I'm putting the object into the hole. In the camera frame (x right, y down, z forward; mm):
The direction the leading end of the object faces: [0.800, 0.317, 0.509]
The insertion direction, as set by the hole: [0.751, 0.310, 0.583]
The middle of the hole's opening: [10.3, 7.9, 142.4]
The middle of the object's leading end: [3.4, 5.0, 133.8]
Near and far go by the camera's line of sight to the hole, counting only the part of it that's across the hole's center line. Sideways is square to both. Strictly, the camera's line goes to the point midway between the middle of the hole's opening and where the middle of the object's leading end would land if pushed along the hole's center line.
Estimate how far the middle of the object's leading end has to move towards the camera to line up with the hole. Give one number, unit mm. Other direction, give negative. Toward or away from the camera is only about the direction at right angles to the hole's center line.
-3

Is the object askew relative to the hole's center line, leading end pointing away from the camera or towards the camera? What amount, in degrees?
5.1° towards

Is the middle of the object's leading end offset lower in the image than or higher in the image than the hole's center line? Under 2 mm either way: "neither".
neither
